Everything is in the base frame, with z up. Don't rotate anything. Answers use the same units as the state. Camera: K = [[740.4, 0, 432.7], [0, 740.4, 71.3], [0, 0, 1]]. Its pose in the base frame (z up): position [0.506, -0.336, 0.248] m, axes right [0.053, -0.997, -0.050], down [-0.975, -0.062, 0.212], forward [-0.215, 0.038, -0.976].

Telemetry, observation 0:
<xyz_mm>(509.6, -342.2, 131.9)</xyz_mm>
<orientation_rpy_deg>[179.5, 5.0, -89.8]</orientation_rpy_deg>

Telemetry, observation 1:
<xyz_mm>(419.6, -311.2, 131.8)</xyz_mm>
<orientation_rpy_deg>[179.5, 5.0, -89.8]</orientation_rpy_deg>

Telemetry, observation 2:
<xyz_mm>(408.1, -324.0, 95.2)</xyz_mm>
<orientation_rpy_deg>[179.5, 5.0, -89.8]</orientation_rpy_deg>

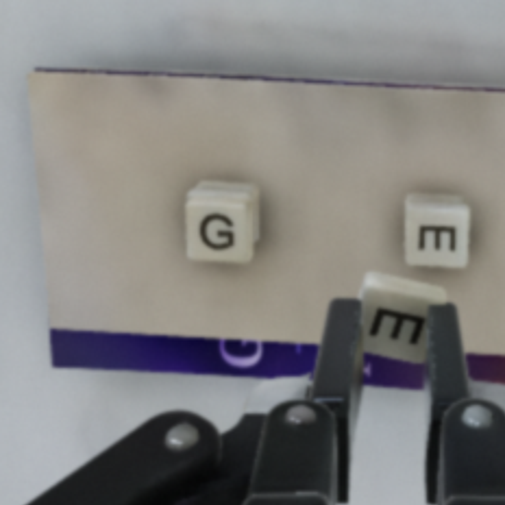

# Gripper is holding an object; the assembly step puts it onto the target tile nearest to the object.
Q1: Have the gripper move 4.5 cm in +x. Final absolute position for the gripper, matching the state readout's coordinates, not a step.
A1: (453.1, -324.0, 95.2)
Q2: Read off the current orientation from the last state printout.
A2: [179.5, 5.0, -89.8]
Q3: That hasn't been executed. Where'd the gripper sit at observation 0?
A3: (509.6, -342.2, 131.9)
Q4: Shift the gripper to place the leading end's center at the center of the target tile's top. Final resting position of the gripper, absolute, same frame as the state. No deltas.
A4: (401.9, -331.4, 41.3)
